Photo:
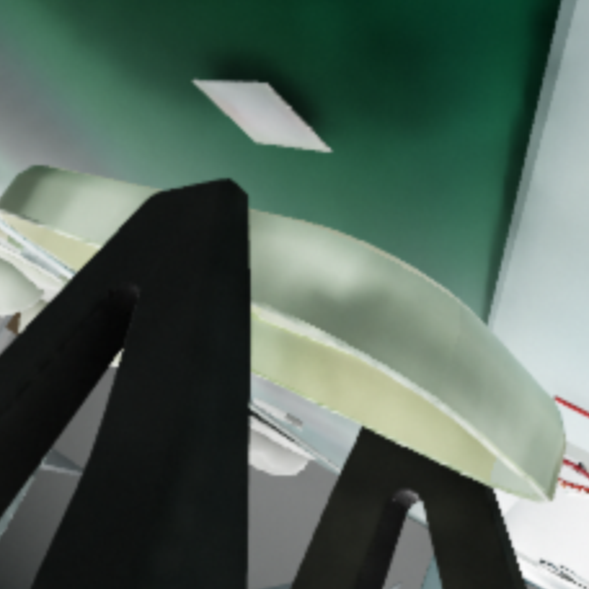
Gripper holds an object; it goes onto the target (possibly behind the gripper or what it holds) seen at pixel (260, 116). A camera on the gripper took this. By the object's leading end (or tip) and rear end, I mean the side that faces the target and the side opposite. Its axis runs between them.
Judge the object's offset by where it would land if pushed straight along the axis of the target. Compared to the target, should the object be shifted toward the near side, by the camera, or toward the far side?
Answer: Toward the far side, 13.8 mm.
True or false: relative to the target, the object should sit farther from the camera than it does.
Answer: True
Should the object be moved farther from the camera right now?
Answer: Yes
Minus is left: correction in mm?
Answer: -11.2 mm
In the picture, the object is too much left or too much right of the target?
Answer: Too much right
